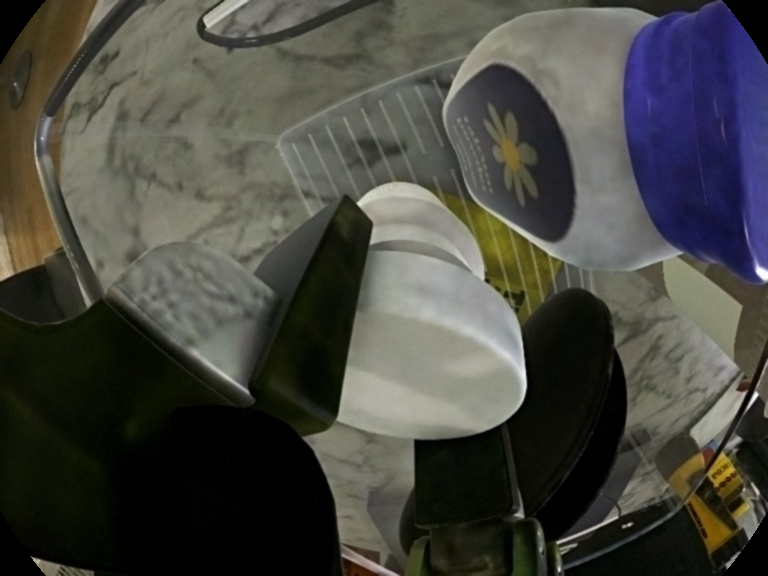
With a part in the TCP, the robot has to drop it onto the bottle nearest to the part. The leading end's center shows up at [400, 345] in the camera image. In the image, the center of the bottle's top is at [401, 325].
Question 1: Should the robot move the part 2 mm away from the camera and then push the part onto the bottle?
Not yet. Tilt the part's back end 9.6° right and 20.1° toward the camera, pivoting on its leading end. Then make that move, and guide it straight on.
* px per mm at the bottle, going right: 4.3
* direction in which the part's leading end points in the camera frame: [0.20, -0.69, 0.70]
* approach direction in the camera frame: [0.05, -0.40, 0.91]
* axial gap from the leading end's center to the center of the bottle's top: 11 mm
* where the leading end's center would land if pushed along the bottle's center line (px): [400, 318]
